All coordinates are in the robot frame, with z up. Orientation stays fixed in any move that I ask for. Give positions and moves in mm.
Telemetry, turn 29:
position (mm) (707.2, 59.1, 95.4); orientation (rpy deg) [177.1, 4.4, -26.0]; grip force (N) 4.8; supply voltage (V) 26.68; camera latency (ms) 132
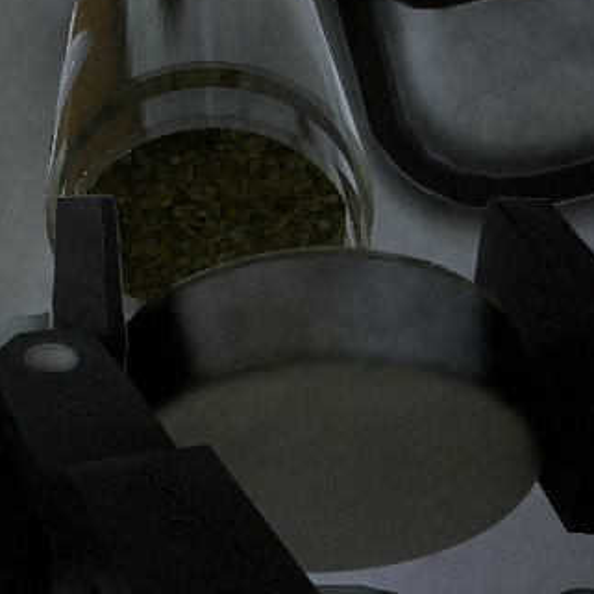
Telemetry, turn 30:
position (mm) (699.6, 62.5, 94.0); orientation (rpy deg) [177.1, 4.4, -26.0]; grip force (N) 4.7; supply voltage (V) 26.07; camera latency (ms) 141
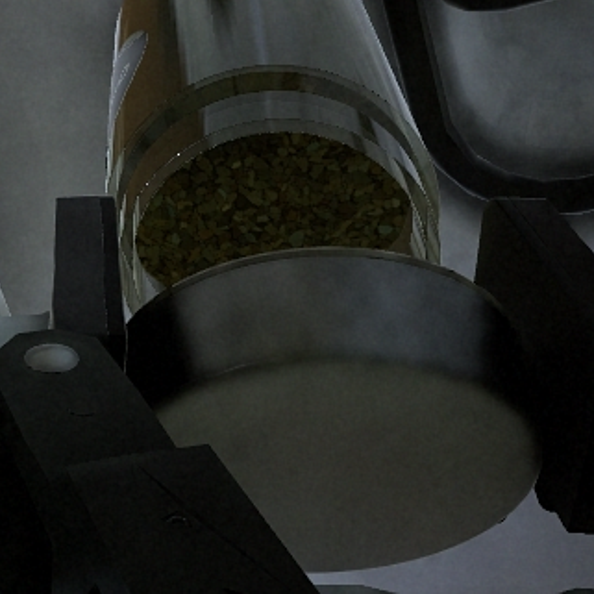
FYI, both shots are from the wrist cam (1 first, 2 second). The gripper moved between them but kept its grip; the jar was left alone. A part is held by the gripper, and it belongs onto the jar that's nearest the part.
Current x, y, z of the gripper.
(699.6, 62.5, 94.0)
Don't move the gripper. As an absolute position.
(699.6, 62.5, 94.0)
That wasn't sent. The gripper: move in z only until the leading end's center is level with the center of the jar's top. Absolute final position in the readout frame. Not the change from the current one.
(699.6, 62.5, 71.4)
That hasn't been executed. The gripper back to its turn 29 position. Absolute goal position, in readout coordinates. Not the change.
(707.2, 59.1, 95.4)
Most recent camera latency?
141 ms
